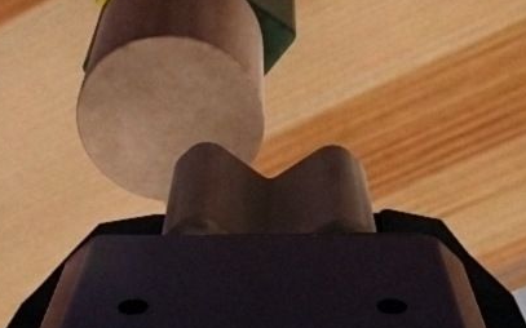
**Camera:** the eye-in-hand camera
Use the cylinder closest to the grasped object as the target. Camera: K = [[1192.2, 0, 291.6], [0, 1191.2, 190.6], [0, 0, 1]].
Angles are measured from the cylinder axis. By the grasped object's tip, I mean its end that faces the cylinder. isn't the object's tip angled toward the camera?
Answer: no
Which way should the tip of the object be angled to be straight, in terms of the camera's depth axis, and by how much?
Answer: Toward the camera, 7°
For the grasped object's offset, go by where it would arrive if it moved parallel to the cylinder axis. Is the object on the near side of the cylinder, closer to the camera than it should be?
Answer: No
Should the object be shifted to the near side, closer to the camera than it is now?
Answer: Yes
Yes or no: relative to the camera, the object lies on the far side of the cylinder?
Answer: Yes
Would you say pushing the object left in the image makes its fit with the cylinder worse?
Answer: No
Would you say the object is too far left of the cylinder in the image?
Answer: No
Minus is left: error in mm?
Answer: 15.2 mm
